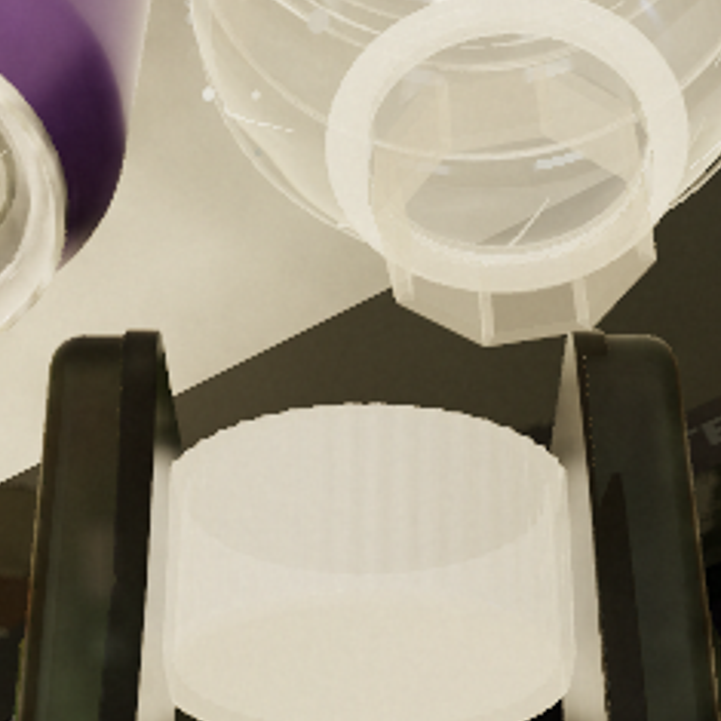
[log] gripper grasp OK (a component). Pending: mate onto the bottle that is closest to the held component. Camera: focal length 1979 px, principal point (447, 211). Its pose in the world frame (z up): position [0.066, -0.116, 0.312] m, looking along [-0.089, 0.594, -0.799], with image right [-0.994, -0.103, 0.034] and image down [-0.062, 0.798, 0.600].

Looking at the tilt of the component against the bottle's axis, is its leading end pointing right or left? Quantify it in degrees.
1 degree right
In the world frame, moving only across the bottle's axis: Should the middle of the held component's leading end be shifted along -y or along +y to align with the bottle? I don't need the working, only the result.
-y
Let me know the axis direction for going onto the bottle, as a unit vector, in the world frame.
[0.00, 0.00, -1.00]
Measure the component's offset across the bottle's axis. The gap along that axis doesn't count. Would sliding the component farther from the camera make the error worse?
No
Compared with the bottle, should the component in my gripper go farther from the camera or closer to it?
It should go farther from the camera.
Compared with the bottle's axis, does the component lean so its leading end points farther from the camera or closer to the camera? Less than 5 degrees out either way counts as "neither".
Closer
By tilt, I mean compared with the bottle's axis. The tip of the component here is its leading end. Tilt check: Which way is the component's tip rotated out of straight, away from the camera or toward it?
The tip is rotated 19° toward the camera.
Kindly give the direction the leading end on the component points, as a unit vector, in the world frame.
[0.02, -0.33, -0.94]
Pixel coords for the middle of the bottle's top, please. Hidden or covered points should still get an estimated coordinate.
(518, 239)
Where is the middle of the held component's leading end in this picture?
(367, 500)
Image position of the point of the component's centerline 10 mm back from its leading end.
(366, 635)
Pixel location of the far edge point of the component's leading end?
(380, 583)
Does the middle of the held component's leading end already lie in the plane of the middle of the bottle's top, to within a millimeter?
No
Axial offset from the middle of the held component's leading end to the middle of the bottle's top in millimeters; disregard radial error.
30.1 mm
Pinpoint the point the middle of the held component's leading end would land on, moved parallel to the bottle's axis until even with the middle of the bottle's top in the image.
(366, 239)
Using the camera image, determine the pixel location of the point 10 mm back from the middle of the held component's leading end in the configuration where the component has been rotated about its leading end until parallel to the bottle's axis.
(367, 608)
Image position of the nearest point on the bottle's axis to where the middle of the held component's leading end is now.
(544, 499)
